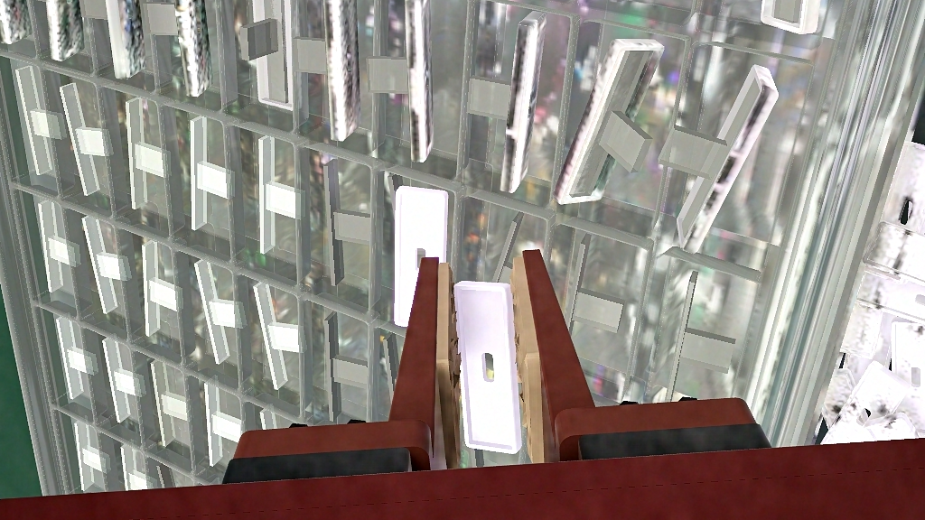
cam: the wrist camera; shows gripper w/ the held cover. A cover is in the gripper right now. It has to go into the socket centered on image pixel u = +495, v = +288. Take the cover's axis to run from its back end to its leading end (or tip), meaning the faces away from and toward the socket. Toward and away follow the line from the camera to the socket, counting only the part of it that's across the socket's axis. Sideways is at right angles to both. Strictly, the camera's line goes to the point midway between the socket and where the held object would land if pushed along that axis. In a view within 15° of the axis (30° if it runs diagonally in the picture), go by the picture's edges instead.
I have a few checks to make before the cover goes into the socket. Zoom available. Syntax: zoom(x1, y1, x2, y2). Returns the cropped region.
zoom(350, 80, 780, 510)
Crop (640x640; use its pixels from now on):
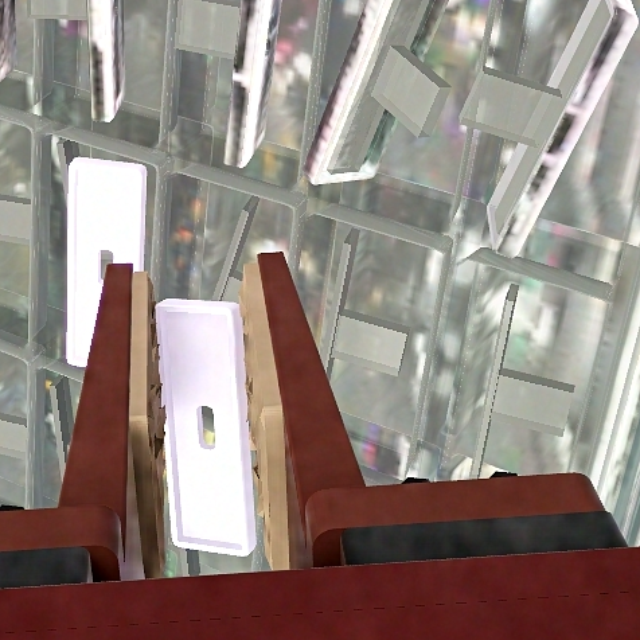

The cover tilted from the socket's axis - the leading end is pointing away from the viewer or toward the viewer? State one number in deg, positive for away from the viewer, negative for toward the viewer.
10

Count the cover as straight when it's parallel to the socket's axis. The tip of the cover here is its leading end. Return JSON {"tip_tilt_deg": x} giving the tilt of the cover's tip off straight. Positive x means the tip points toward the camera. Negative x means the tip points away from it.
{"tip_tilt_deg": -10}

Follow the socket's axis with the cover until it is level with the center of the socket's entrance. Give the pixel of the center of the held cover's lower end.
(281, 353)

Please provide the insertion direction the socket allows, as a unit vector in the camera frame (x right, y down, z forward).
[0.50, -0.39, 0.78]

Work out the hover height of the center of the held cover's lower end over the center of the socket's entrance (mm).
22.5 mm

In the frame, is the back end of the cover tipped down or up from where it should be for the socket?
up

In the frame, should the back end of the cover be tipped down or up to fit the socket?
down

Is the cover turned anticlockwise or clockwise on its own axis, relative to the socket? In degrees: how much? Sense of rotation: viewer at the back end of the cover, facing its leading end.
anticlockwise, 14 deg

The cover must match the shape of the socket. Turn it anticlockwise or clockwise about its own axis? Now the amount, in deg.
clockwise, 14 deg

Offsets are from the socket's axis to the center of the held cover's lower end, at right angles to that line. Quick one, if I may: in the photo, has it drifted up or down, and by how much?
Down, 11.5 mm

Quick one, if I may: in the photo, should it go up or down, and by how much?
Up, 11.5 mm

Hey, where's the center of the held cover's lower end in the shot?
(210, 423)

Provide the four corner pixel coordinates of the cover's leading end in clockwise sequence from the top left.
(162, 297), (242, 301), (258, 548), (181, 537)

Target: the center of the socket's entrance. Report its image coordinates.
(217, 309)

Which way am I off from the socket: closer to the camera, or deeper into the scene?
Closer to the camera.

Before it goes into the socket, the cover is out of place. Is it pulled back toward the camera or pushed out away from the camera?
Pulled back
